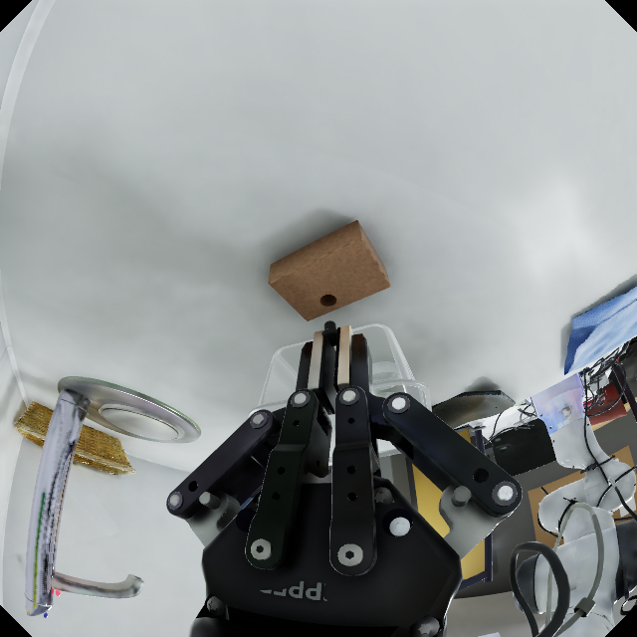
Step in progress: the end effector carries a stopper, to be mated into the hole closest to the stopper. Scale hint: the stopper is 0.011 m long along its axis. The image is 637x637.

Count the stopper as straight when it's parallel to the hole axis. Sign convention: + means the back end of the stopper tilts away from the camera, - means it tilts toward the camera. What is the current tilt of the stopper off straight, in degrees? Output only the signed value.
-7.4

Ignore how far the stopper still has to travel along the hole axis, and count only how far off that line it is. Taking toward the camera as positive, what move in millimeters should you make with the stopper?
5 mm

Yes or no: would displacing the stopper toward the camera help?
Yes

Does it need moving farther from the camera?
No.
